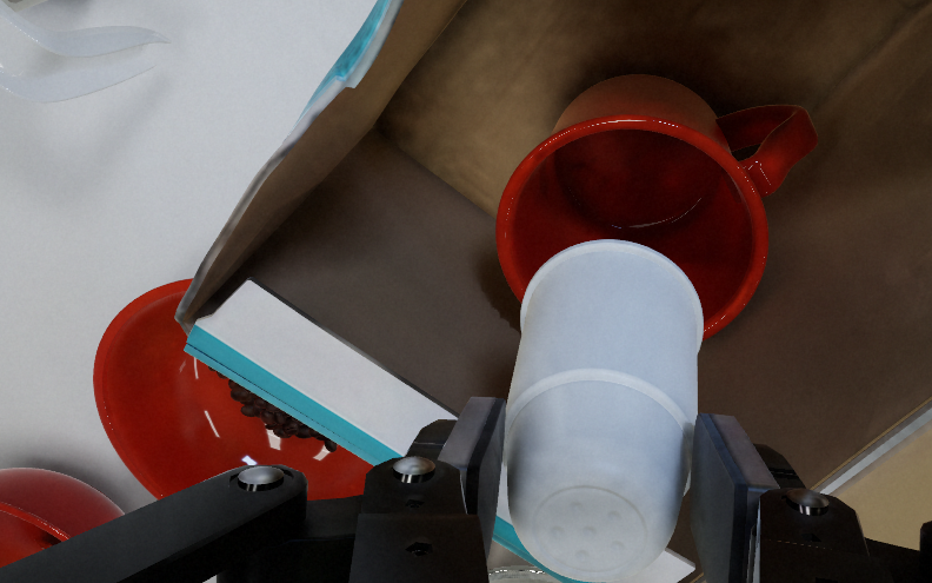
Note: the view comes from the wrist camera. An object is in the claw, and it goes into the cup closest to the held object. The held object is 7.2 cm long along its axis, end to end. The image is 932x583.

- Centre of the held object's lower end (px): [611, 319]
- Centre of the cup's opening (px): [628, 246]
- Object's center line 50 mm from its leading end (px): [597, 447]
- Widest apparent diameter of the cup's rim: 250 px
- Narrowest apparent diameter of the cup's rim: 218 px
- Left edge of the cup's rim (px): [506, 231]
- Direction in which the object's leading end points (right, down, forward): [0.13, -0.37, 0.92]
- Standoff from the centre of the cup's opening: 64 mm
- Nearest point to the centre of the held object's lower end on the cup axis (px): [615, 362]
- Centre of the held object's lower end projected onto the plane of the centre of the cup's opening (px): [625, 210]

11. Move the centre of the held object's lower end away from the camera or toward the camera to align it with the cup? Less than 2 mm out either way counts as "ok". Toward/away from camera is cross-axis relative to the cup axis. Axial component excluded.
Away

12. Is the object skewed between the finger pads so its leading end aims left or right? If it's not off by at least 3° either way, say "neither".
Right

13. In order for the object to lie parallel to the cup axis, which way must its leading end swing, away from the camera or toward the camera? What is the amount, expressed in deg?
Toward, 4°
